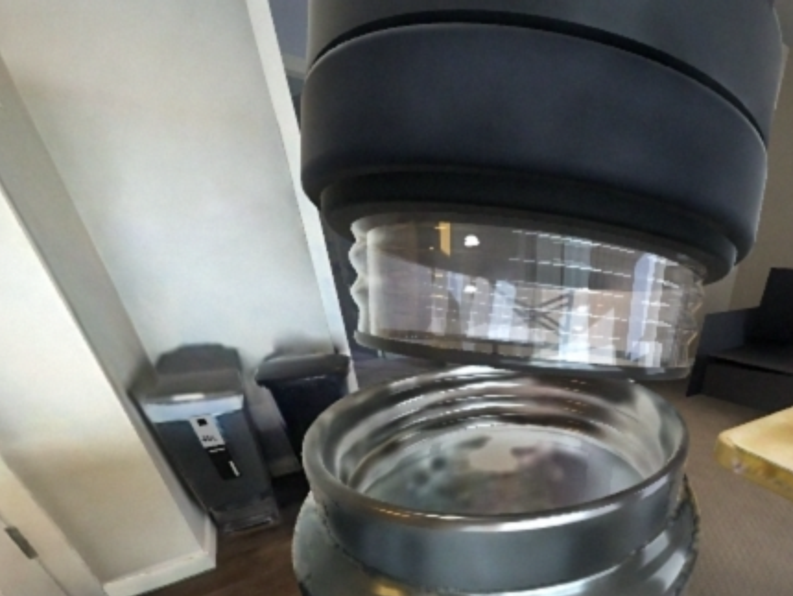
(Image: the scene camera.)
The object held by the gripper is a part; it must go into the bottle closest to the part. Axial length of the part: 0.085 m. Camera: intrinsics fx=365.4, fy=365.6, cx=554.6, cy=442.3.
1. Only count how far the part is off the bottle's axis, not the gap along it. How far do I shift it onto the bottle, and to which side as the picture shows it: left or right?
4.8 mm to the left
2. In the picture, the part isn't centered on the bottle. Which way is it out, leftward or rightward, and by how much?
Rightward, 4.8 mm
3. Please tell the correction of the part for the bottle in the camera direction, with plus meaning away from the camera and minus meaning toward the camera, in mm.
-7.8 mm
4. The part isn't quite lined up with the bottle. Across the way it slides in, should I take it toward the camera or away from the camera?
toward
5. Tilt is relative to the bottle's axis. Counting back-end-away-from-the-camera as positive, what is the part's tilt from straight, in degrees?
10 degrees
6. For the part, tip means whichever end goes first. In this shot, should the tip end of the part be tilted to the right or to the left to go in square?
It should be tilted to the right.
